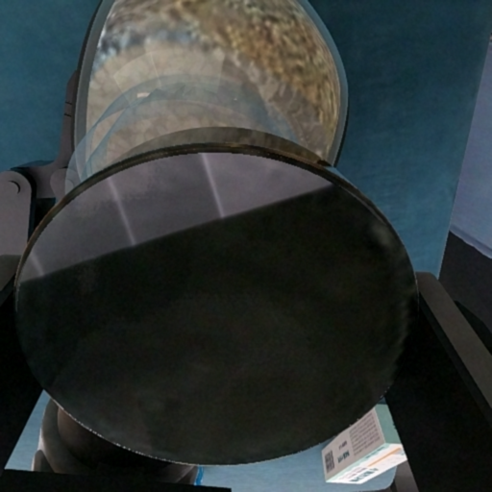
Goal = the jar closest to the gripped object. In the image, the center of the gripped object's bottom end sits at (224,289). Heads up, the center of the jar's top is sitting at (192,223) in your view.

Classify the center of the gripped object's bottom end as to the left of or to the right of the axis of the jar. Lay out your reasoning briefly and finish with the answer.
Leading end at (224,289), jar at (192,223)
Gap along the axis ≈ 19.6 mm
Pushed straight on, it lands at (227,229)
Its miss has a component of 35.5 px right
Scale that way ≈ 3.98 px/mm
Offset = 35.5 / 3.98 = 8.9 mm
=> right
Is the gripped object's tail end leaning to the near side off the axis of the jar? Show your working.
If it were straight, the gripped object would be seen about 50° from end-on
It's seen about 33° from end-on
Its tail end leans 50 - 33 = 17° to the near side, so its leading end points to the far side
=> yes
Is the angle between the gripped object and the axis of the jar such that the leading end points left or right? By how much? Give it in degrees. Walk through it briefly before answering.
Leading end at (224,289)
10 mm back along its center line: (222,319)
If it were straight, that would be at (221,330)
The difference has a component of 0.9 px left
At about 5.37 px/mm, that's 0.9 / 5.37 = 0.2 mm
Its tail end leans asin(0.2 / 10) = 1° that way, so its leading end points right
=> right, 1°
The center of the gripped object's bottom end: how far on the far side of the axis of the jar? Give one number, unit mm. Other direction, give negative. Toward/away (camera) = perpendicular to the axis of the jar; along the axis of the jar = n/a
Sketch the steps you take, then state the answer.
Leading end at (224,289), jar at (192,223)
Gap along the axis ≈ 19.6 mm
Pushed straight on, it lands at (227,229)
Its miss has a component of 1.6 px to the far side
Scale that way ≈ 3.05 px/mm
Offset = 1.6 / 3.05 = 0.5 mm
=> 0.5
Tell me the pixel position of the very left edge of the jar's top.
(65,207)
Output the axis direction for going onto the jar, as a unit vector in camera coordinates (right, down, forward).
[0.00, -0.68, 0.74]
